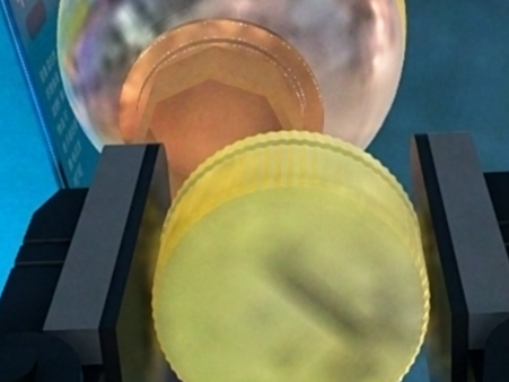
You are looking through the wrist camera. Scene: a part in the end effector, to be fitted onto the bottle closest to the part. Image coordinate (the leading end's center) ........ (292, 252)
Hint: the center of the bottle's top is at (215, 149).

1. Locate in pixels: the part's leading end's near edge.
(308, 130)

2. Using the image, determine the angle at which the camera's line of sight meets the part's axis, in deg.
26.2°

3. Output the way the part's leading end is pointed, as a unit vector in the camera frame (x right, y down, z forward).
[-0.02, -0.25, 0.97]

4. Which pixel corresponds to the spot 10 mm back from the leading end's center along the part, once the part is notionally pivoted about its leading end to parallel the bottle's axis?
(290, 298)

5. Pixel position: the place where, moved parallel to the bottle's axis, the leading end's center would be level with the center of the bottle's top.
(297, 130)

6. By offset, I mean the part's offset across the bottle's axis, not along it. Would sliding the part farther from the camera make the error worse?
No

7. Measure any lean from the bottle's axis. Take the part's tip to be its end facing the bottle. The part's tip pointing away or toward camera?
away

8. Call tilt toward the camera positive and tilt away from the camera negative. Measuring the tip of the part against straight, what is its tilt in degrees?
-3.0°

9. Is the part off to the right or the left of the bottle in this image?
The right
